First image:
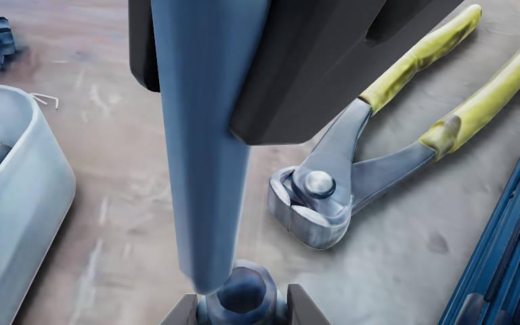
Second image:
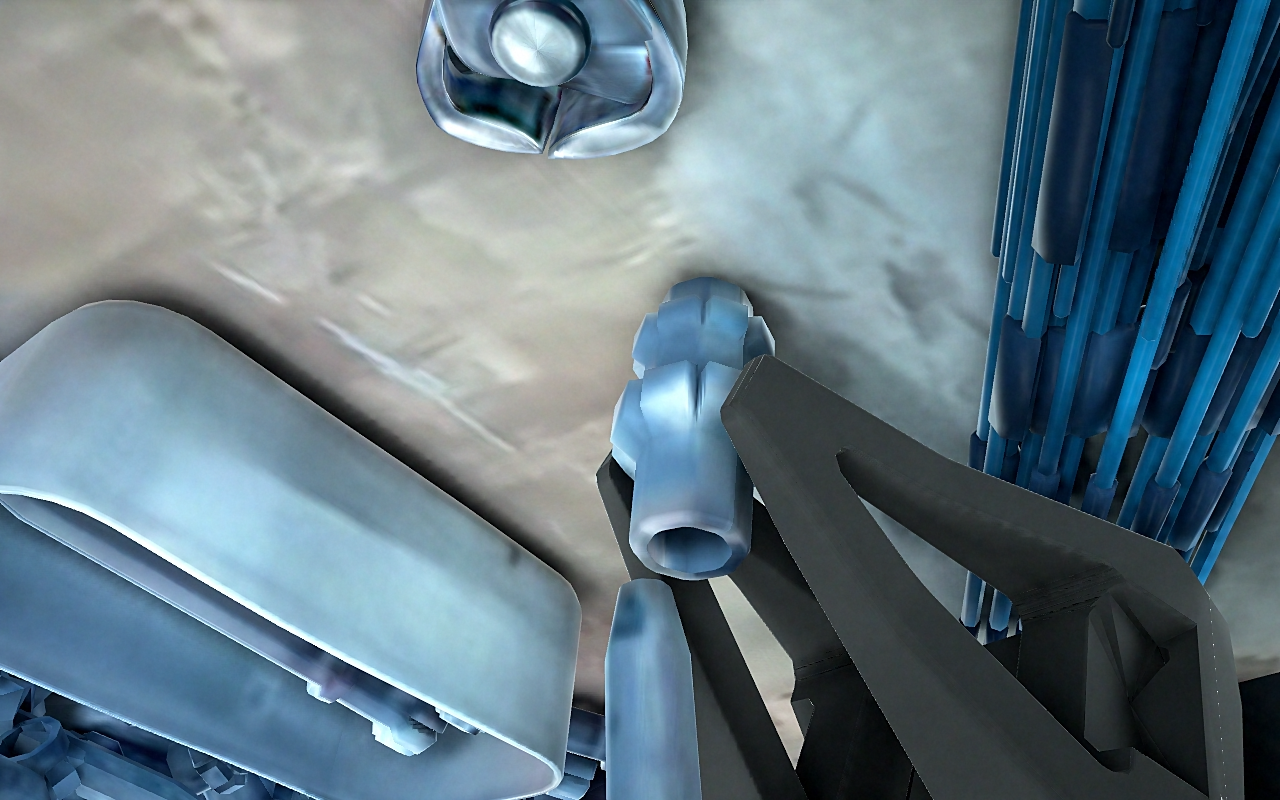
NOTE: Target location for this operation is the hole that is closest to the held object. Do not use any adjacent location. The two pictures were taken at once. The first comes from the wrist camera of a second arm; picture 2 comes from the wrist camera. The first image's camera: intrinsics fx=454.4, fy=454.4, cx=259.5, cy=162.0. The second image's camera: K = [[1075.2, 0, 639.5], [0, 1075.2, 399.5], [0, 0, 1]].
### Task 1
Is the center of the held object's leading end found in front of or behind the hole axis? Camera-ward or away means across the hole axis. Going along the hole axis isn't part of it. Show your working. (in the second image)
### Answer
The second image: leading end at (644, 591), hole at (689, 550)
The first image: leading end at (206, 279), hole at (241, 289)
Let g be the gap along the axis, d the offset away from the second image's camera, and s the offset to the right in the second image
s ≈ -5.2 mm
In the second image it looks 5.6 mm out along the axis: 0.85 g + 0.53 d + 0.01 s = 5.6
In the first image it looks 2.2 mm out along the axis: 0.43 g - 0.59 d - 0.68 s = 2.2
Solving: g = 3.6 mm, d = 4.9 mm
Answer: Behind

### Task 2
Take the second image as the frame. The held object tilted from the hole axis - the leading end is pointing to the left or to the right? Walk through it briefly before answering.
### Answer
Leading end at (644, 591)
20 mm back along its center line: (651, 747)
If it were straight, that would be at (630, 746)
The difference has a component of 21.3 px to the right
At about 8.78 px/mm, that's 21.3 / 8.78 = 2.4 mm
Its back end leans asin(2.4 / 20) = 7° that way, so its leading end points to the left
Answer: Left
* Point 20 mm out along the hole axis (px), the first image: (240, 238)
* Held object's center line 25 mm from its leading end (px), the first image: (207, 220)
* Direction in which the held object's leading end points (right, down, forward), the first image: [-0.10, 0.58, 0.81]
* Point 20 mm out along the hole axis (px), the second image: (679, 702)
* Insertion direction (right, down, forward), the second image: [0.08, -0.76, 0.64]
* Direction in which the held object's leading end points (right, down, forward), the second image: [-0.04, -0.77, 0.64]
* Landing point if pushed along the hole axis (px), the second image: (646, 567)
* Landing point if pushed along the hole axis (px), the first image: (207, 287)
